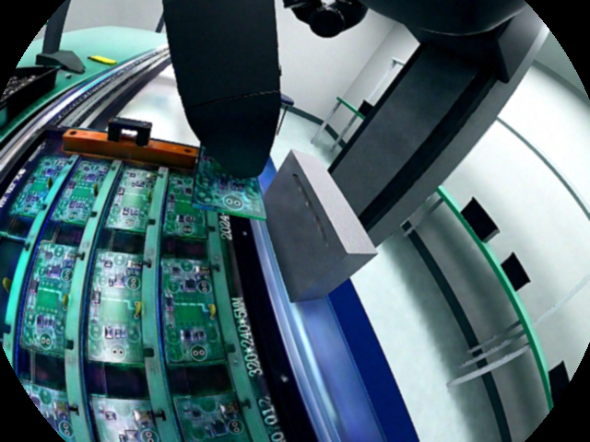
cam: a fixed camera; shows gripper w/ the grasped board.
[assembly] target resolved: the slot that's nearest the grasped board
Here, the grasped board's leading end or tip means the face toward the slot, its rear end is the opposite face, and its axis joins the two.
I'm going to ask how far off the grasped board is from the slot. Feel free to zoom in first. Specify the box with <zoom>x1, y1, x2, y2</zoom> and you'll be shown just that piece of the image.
<zoom>140, 0, 440, 300</zoom>
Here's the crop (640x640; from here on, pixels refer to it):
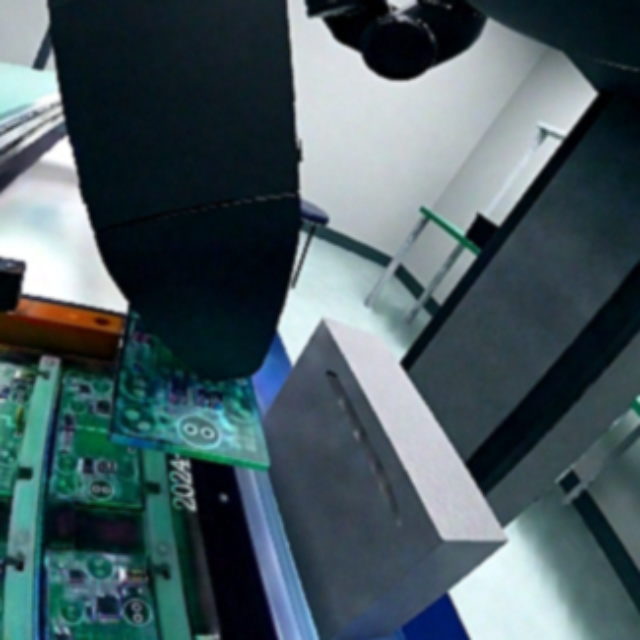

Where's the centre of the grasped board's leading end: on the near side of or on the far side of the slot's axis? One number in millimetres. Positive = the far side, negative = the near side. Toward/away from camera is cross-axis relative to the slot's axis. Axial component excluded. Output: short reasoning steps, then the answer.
Leading end at (249, 367), slot at (360, 434)
Gap along the axis ≈ 44.9 mm
Pushed straight in, it lands at (387, 401)
Its miss has a component of 18.5 px to the near side
Scale that way ≈ 2.04 px/mm
Offset = 18.5 / 2.04 = 9.1 mm
Answer: -9.1

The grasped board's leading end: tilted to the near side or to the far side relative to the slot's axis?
near side

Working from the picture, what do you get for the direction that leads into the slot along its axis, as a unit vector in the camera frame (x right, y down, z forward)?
[0.82, 0.11, 0.56]

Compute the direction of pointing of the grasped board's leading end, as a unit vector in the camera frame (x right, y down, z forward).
[0.83, 0.17, 0.53]

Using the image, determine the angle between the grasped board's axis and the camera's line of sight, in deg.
71°

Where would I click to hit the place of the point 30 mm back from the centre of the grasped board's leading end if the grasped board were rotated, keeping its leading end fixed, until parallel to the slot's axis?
(130, 341)

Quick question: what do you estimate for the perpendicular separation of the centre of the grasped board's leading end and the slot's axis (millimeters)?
14.7 mm
